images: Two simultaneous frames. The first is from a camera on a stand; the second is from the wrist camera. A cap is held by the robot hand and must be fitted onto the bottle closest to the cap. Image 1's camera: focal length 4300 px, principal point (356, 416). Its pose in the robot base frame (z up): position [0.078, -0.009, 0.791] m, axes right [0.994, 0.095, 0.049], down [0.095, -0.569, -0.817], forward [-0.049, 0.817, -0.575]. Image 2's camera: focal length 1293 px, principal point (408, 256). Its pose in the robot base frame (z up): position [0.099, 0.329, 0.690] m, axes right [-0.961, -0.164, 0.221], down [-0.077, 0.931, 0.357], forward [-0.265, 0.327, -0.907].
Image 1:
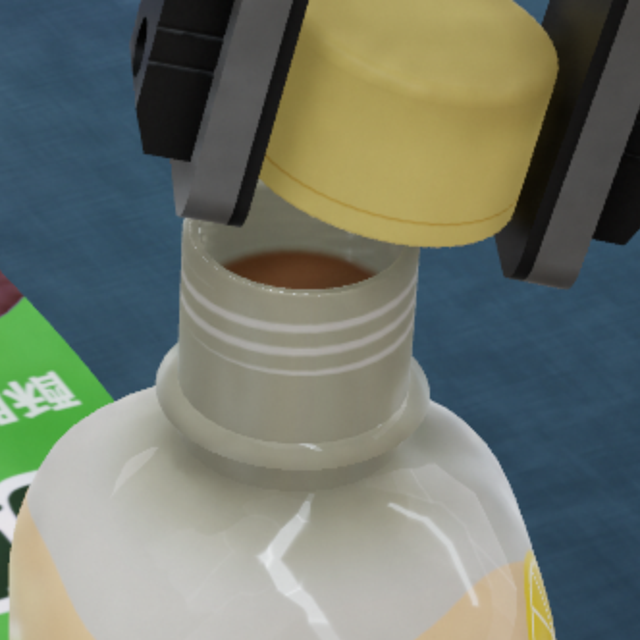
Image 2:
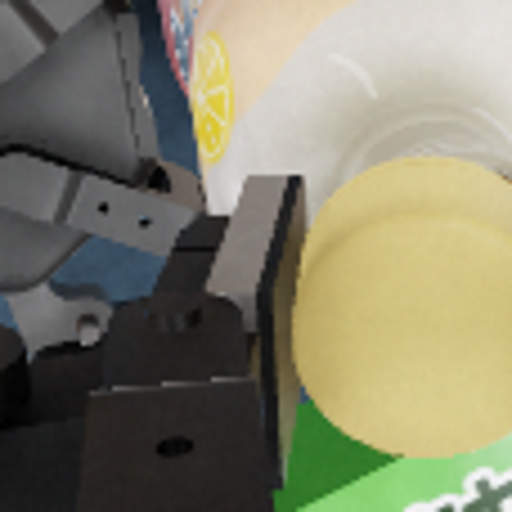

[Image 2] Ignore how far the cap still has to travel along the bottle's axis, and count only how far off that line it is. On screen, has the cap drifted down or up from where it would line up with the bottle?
Up
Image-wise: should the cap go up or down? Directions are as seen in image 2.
Down
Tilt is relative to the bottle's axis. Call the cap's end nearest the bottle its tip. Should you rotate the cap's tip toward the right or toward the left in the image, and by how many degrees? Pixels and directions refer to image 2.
Toward the left, 13°
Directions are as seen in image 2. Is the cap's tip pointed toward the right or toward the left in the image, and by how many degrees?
Toward the right, 13°
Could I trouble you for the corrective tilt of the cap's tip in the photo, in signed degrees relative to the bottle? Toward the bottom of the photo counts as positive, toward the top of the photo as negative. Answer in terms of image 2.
+2°
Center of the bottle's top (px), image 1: (301, 230)
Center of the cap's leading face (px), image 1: (376, 170)
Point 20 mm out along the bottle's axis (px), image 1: (309, 70)
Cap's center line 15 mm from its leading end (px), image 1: (414, 49)
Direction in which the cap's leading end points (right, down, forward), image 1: [-0.26, 0.82, 0.51]
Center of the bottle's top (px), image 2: (468, 254)
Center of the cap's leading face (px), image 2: (427, 274)
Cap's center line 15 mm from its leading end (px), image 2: (429, 329)
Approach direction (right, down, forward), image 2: [-0.22, -0.36, 0.91]
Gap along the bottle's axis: 8.5 mm
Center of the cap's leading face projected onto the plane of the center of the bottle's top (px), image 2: (411, 249)
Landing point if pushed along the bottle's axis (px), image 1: (372, 237)
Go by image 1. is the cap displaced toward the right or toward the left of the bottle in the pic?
toward the right
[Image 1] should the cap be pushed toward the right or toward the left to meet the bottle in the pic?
toward the left
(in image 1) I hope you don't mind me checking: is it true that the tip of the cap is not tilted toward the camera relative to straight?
No
